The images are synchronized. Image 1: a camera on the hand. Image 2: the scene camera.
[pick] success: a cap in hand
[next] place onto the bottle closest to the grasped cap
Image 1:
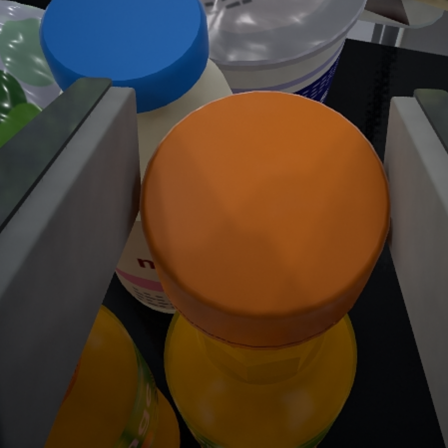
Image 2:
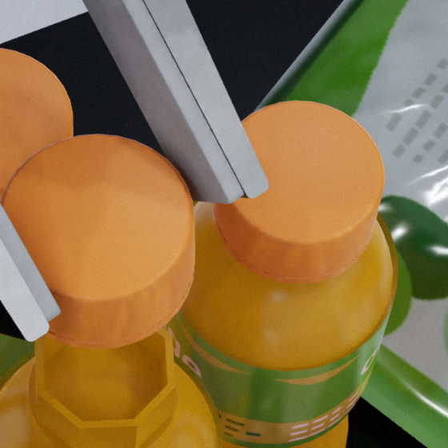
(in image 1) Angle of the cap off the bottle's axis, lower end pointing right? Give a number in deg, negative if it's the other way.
-1
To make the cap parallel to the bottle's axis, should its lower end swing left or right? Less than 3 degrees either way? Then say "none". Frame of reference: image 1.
none
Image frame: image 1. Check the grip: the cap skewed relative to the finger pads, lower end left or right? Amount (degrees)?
left, 1 degree
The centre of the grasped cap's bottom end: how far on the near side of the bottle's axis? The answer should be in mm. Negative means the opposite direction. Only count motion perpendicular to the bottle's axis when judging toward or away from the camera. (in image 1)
3.2
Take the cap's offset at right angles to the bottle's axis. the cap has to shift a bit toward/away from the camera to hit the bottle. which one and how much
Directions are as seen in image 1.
away, 3.2 mm
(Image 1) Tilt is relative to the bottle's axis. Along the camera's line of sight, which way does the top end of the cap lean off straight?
Toward the camera
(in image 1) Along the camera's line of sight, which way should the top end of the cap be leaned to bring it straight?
Away from the camera
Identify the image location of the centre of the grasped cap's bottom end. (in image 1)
[263, 241]
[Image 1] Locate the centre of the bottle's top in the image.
[262, 298]
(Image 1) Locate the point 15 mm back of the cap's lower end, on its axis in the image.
[266, 200]
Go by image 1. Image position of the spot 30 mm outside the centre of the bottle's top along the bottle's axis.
[263, 237]
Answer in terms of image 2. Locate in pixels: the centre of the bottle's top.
[105, 363]
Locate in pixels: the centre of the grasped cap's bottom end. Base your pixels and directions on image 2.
[98, 265]
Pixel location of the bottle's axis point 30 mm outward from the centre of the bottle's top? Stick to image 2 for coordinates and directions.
[109, 293]
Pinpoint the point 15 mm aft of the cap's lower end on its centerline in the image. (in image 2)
[96, 222]
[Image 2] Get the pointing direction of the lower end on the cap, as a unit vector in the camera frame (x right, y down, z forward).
[-0.09, 0.49, 0.87]
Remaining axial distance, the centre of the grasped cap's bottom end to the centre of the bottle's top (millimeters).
35.9 mm
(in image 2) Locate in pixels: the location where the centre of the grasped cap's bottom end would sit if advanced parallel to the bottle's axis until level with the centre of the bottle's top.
[94, 350]
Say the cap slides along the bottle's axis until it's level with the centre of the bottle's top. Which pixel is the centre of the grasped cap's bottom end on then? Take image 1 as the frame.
[262, 314]
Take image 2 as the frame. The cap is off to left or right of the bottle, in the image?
Left
